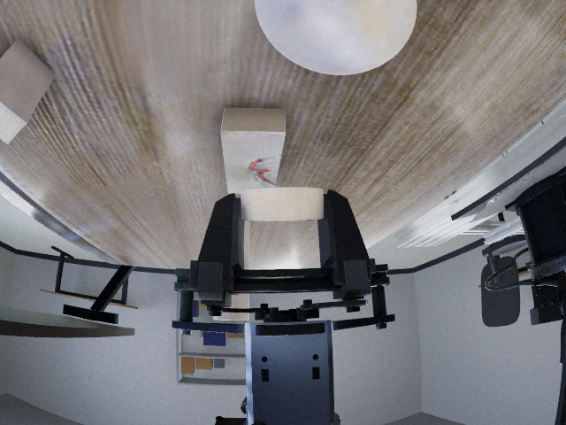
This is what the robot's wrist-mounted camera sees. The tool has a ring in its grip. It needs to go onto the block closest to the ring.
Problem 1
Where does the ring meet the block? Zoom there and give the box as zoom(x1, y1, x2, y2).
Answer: zoom(110, 50, 360, 300)
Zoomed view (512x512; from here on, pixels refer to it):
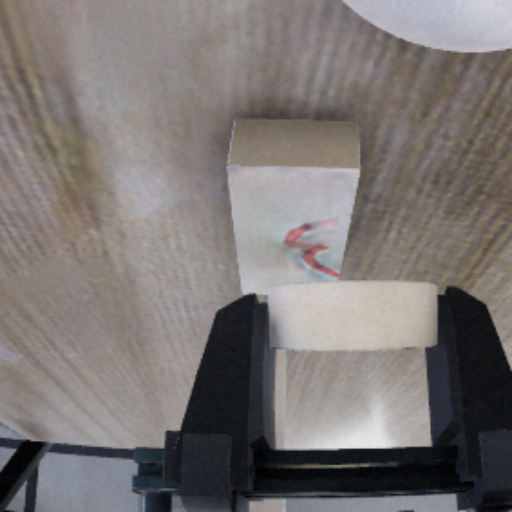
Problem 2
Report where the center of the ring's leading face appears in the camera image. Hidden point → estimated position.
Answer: (352, 285)
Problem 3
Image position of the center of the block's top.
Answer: (290, 243)
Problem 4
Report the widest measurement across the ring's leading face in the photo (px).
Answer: 168 px
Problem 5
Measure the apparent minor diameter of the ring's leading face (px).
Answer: 10 px
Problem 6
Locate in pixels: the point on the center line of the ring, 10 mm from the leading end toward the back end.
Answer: (352, 326)
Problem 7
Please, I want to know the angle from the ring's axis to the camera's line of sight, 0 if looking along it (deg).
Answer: 86.8°
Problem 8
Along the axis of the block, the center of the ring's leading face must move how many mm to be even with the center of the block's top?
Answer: 13.2 mm
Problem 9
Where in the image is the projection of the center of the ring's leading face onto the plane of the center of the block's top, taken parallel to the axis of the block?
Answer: (351, 241)
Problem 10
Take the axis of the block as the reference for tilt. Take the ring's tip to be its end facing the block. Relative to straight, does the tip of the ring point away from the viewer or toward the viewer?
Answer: toward
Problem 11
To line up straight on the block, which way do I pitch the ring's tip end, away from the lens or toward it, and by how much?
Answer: Away from the lens, 25.4°
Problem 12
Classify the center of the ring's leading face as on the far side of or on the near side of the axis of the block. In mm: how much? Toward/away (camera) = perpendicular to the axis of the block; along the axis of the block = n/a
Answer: Near side, 0.9 mm
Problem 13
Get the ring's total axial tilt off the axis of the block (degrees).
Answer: 25.4°
